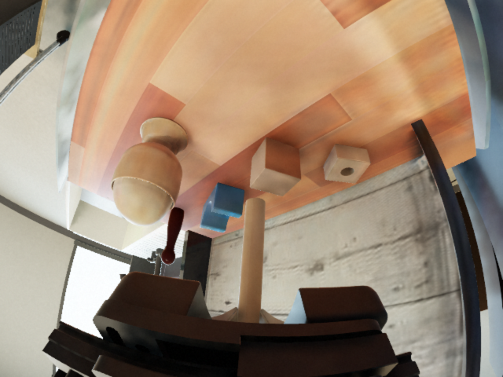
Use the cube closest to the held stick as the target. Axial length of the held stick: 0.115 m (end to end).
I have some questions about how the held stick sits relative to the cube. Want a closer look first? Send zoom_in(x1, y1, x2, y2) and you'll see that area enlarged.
zoom_in(210, 170, 360, 320)
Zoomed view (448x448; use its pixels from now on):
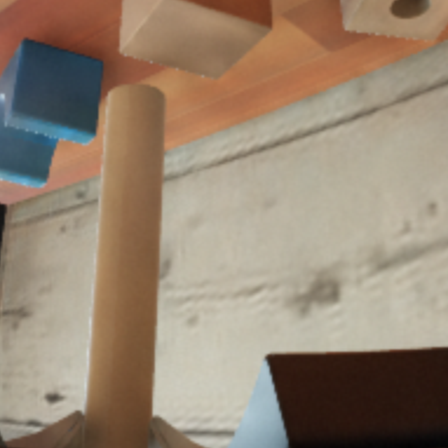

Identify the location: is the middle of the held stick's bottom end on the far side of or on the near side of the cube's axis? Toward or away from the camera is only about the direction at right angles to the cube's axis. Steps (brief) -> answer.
Leading end at (136, 96), cube at (193, 42)
Gap along the axis ≈ 6.7 mm
Pushed straight on, it lands at (138, 74)
Its miss has a component of 34.5 px to the far side
Scale that way ≈ 2.05 px/mm
Offset = 34.5 / 2.05 = 16.8 mm
Answer: far side

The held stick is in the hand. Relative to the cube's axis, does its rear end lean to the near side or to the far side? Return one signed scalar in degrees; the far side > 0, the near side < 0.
+2

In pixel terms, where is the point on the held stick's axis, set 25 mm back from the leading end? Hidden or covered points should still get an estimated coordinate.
(132, 186)

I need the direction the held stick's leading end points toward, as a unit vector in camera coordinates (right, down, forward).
[0.05, -0.86, 0.50]

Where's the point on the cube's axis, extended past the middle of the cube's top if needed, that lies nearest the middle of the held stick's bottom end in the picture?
(193, 65)

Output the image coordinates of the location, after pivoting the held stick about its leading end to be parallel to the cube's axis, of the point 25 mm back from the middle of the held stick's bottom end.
(131, 185)
